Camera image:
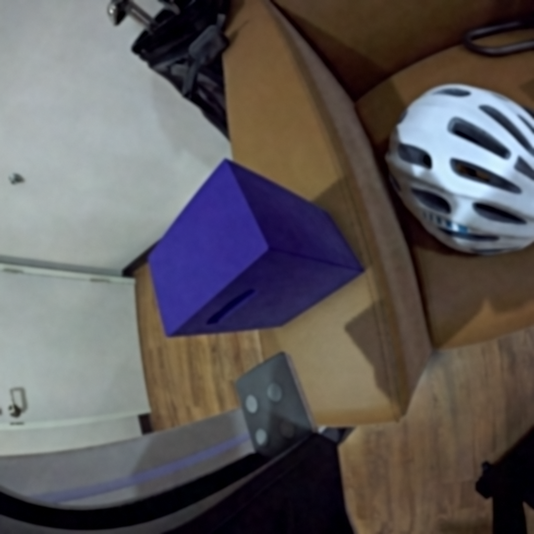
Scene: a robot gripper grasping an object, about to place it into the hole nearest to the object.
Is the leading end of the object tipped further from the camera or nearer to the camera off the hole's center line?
Further
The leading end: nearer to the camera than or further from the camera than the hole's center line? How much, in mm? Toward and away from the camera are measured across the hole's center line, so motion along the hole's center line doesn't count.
Further, 3.1 mm
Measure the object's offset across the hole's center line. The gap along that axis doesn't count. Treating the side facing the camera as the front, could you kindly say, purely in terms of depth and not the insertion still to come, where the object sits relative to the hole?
Behind it
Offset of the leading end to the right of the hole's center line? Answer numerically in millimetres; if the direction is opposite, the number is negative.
2.8
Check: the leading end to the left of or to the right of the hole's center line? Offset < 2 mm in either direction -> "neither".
Right
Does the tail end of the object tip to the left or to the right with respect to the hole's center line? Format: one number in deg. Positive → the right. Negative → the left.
-5
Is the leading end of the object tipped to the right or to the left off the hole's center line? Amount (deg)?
Right, 5 deg
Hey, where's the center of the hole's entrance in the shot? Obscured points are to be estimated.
(229, 308)
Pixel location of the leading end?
(259, 367)
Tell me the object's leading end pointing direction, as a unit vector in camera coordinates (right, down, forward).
[-0.29, -0.74, 0.60]
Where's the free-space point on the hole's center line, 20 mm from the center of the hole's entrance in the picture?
(245, 350)
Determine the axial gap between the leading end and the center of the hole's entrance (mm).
28.6 mm
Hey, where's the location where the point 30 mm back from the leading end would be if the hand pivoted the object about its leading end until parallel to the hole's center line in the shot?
(287, 431)
